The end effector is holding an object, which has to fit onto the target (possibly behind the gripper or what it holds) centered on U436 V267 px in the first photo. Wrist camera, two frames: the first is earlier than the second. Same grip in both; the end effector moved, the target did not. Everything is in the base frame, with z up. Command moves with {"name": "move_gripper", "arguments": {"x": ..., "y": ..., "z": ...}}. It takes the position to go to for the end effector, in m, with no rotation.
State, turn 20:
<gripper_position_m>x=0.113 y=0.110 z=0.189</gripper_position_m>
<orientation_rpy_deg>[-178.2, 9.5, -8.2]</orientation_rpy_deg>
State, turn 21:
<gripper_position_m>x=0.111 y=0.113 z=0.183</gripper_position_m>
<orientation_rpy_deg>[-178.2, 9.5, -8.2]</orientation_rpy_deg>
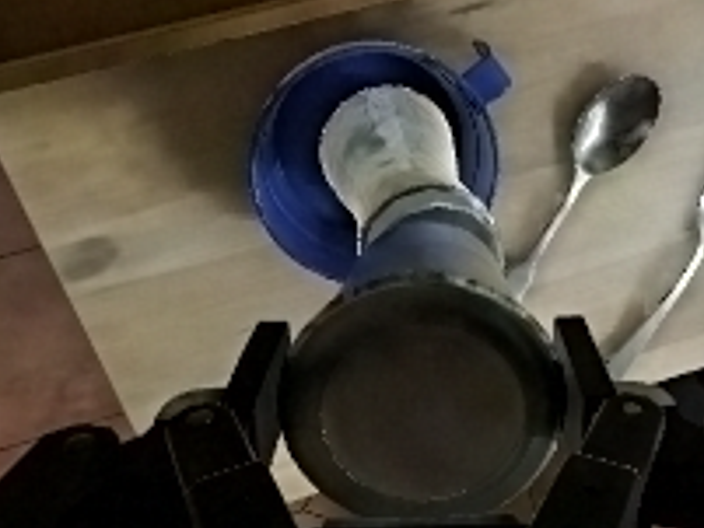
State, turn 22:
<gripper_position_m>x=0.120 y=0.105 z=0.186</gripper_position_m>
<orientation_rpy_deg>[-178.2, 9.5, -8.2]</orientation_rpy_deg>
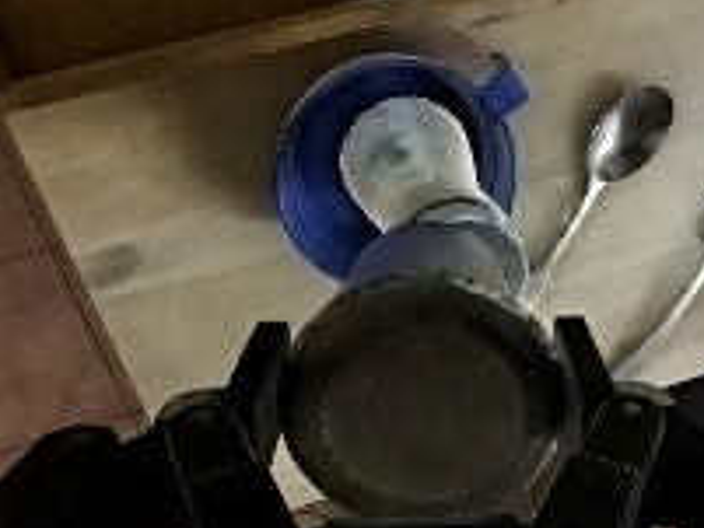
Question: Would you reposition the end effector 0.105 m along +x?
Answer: {"name": "move_gripper", "arguments": {"x": 0.225, "y": 0.105, "z": 0.186}}
